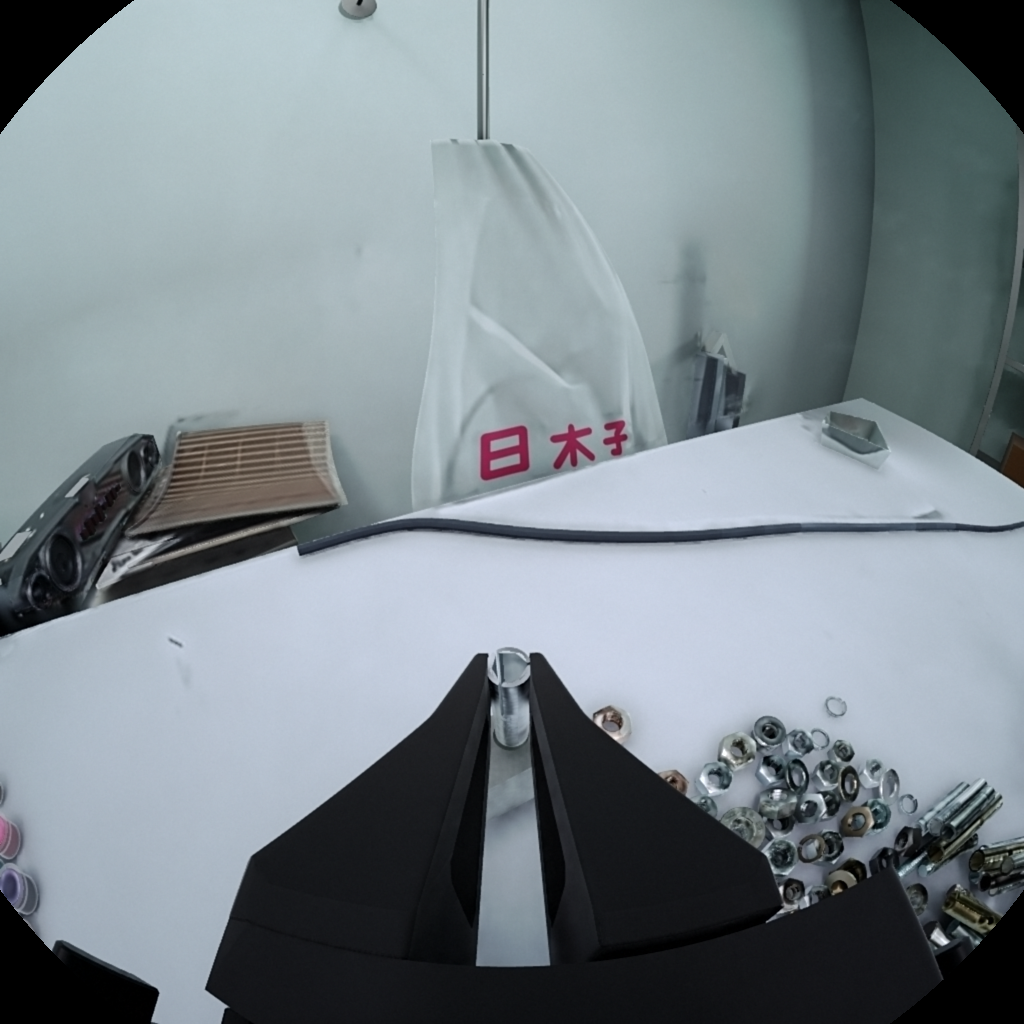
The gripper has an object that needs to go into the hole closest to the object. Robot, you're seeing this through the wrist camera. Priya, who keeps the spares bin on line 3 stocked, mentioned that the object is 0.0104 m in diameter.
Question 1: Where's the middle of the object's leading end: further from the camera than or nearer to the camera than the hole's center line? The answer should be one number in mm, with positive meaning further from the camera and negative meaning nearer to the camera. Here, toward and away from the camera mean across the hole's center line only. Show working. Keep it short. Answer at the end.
Bottom at (511, 731), hole at (510, 735)
Gap along the axis ≈ 7.5 mm
Pushed straight in, it lands at (512, 741)
Its miss has a component of 6.7 px nearer to the camera
Scale that way ≈ 2.58 px/mm
Offset = 6.7 / 2.58 = 2.6 mm
=> -2.6

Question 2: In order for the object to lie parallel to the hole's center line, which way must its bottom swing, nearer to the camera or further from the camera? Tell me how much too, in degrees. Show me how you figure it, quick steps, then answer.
If it were straight, the object would be seen about 28° from end-on
It's seen about 19° from end-on
Its rear end leans 28 - 19 = 9° nearer to the camera, so its bottom points further from the camera
=> 9° nearer
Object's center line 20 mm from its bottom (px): (510, 709)
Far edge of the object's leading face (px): (511, 716)
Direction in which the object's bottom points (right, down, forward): [0.02, 0.74, 0.68]
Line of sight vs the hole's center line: 27°
